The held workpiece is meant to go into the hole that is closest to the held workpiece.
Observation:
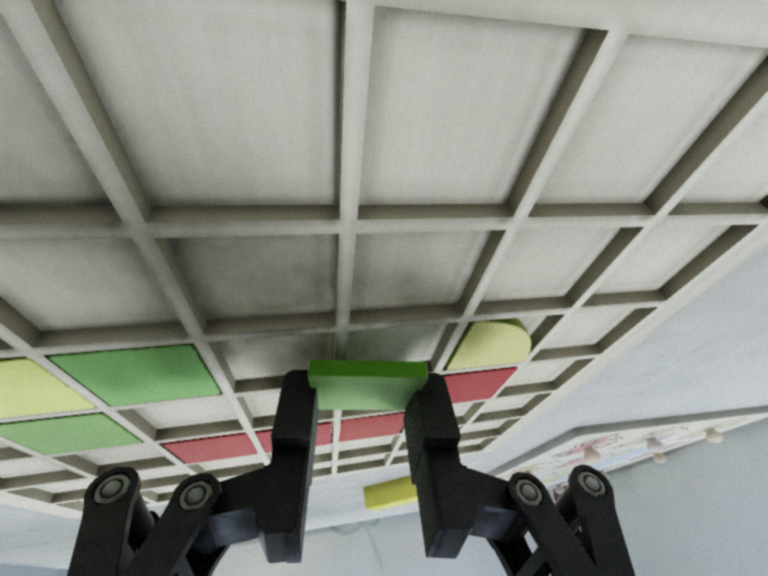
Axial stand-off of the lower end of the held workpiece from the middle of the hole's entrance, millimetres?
6.1 mm

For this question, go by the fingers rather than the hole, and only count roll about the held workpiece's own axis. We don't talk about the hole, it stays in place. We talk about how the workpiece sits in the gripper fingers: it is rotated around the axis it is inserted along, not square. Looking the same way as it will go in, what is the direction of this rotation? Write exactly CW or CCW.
CCW

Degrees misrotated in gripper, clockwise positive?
-2°

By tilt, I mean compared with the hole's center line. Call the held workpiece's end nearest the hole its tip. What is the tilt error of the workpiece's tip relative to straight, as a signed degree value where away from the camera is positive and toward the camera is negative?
-3°

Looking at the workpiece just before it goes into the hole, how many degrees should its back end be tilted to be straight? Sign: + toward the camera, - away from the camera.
+3°

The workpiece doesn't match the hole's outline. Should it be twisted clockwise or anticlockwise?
clockwise

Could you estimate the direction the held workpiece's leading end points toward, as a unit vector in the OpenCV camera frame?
[-0.02, -0.83, 0.56]

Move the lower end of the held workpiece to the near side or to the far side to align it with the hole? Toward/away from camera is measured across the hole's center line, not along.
far side

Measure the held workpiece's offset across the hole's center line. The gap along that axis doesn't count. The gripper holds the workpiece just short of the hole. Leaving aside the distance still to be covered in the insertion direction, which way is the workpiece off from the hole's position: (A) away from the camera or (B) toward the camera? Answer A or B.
B

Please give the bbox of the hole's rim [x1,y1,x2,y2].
[343, 322, 459, 381]

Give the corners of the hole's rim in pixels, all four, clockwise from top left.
(347, 330), (459, 322), (433, 371), (343, 381)

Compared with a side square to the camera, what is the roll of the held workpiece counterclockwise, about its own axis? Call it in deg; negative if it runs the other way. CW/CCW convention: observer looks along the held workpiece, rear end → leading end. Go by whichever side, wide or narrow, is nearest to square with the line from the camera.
-3

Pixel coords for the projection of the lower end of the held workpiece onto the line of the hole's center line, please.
(401, 375)

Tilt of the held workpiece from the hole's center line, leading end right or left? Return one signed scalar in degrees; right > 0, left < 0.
9

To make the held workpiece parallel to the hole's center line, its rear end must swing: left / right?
right

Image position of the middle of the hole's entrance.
(396, 354)

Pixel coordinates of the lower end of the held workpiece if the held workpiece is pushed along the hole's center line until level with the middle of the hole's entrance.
(362, 358)

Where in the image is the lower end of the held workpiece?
(365, 380)
